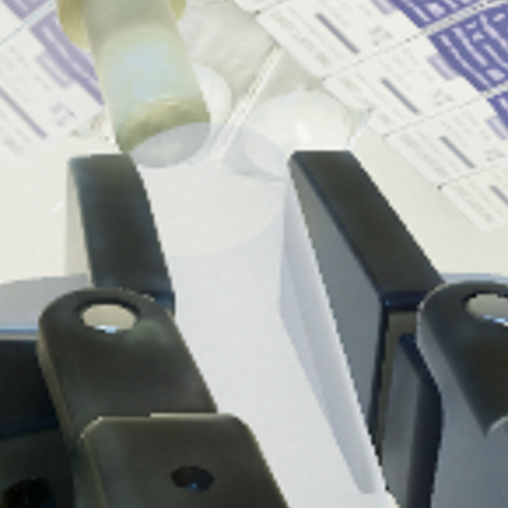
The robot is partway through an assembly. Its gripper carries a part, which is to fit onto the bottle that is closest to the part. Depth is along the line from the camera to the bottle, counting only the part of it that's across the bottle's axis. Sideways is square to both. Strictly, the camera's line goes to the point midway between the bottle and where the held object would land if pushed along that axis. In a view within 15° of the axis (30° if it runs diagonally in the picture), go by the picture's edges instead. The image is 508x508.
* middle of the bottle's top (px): (165, 136)

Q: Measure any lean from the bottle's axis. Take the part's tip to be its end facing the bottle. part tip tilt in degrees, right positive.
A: 3

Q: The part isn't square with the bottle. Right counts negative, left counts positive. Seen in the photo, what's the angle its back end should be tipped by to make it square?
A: -3°
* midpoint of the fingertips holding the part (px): (203, 232)

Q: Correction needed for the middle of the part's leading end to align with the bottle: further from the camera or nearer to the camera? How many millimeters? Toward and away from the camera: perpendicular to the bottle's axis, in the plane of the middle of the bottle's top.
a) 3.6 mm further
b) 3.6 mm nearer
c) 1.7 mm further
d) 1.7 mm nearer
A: c

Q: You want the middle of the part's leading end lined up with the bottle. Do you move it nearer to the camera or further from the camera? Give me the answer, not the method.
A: further
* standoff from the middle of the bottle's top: 12.9 mm
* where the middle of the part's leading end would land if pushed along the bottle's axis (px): (175, 122)
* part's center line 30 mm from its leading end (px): (247, 391)
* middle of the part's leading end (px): (198, 191)
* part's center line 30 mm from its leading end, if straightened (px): (262, 389)
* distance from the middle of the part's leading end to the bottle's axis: 2.4 mm
